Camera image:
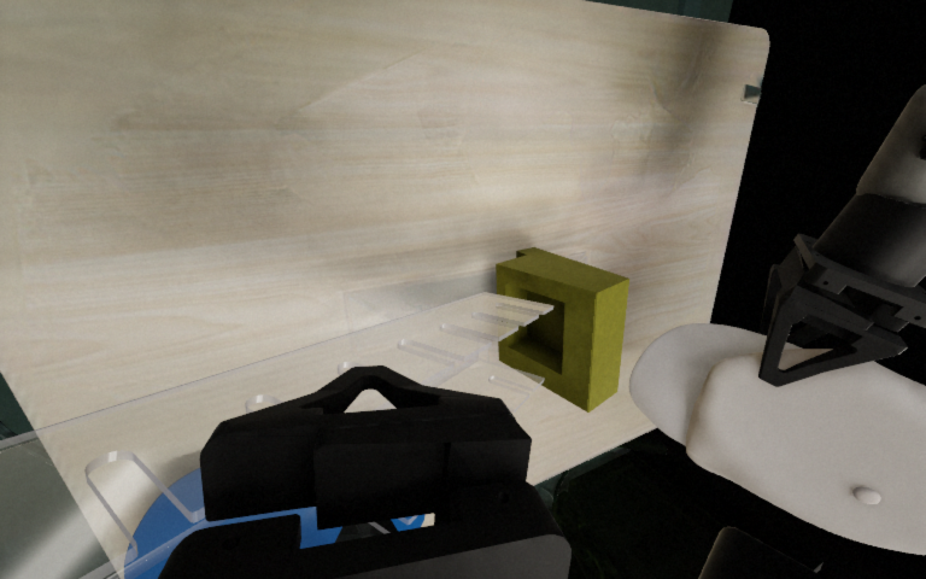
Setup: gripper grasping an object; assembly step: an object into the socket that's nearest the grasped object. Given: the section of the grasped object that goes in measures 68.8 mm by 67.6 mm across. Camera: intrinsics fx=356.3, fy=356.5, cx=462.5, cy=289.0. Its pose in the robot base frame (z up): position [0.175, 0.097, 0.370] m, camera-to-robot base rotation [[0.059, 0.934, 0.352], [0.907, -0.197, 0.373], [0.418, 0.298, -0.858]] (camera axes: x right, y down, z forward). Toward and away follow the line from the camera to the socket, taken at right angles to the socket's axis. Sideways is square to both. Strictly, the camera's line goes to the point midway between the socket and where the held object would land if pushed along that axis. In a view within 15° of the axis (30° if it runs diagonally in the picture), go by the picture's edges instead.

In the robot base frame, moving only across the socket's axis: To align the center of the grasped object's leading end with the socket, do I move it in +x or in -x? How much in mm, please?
-x, 0.6 mm

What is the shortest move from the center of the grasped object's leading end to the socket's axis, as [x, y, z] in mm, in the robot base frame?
[-0.6, 0.6, 2.7]

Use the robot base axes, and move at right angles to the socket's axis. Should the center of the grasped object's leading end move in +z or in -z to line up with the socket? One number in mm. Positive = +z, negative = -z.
2.7

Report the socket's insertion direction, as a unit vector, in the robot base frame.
[0.00, 0.98, -0.21]

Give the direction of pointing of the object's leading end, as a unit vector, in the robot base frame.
[0.20, 0.82, -0.54]

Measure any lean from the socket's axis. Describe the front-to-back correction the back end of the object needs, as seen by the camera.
Leaning away from the camera

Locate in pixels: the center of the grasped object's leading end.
[512, 334]

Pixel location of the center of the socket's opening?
[532, 326]

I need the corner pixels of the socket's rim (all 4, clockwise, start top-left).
[505, 282], [564, 302], [561, 375], [506, 346]

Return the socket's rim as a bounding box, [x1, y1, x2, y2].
[505, 282, 564, 375]

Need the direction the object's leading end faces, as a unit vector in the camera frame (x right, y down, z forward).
[0.53, -0.14, 0.84]

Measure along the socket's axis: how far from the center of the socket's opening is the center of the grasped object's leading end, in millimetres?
23.3 mm

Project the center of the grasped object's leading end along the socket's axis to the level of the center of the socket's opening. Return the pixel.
[530, 326]

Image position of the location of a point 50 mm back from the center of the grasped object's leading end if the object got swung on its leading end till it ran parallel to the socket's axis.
[467, 354]
